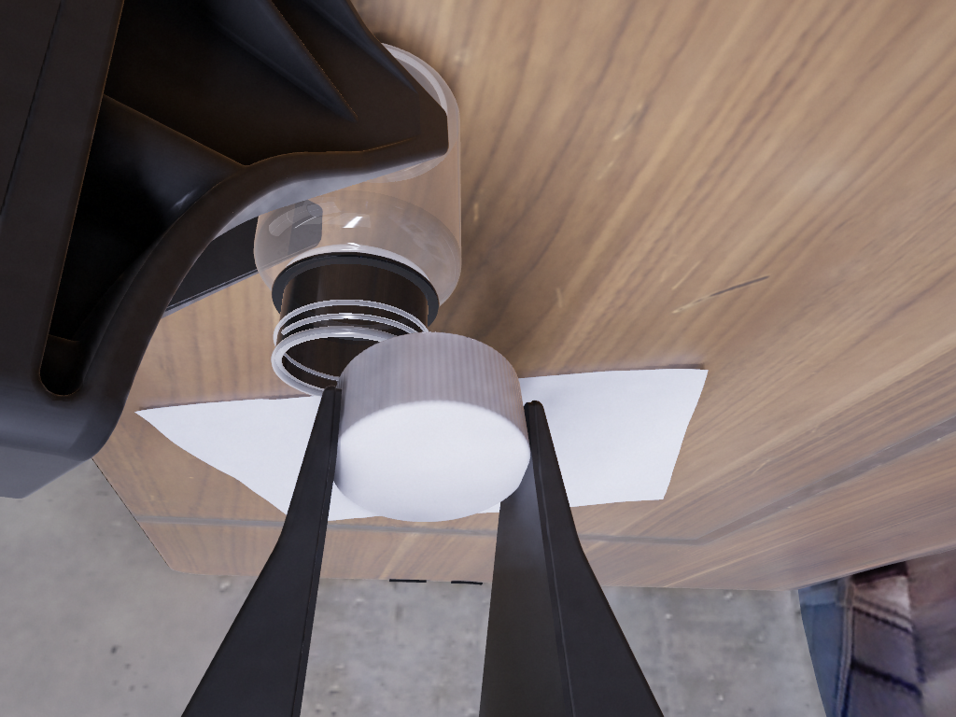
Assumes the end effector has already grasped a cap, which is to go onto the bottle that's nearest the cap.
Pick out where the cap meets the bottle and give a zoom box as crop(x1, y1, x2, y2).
crop(110, 120, 630, 640)
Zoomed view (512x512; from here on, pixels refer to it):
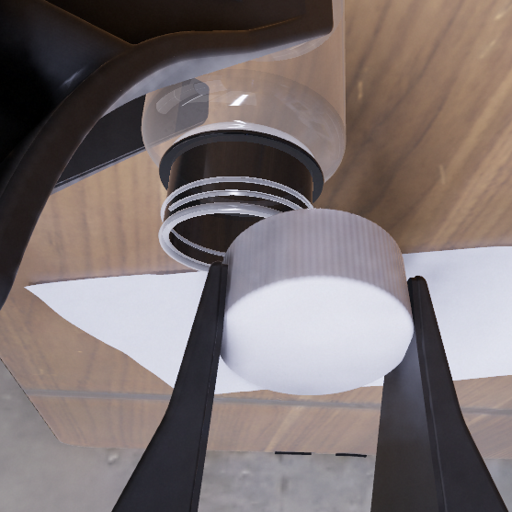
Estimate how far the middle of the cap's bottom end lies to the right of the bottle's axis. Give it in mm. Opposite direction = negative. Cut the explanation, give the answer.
15
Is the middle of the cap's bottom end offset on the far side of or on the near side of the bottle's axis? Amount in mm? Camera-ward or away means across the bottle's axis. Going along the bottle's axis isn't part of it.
near side, 6 mm
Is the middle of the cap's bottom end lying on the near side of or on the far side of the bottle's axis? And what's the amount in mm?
near side, 6 mm
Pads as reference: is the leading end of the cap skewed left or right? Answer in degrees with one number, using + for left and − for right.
-1
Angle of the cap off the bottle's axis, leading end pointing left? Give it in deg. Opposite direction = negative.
1
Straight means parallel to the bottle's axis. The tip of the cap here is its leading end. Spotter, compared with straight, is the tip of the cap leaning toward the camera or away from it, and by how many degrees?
Away from the camera, 17°
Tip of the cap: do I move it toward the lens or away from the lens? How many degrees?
Toward the lens, 17°
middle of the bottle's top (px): (237, 248)
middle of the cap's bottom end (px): (310, 269)
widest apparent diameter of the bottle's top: 157 px
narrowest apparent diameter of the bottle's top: 70 px
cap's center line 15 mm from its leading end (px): (312, 328)
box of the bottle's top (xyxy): [158, 209, 314, 279]
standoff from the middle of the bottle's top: 7 mm
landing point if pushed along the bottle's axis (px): (311, 238)
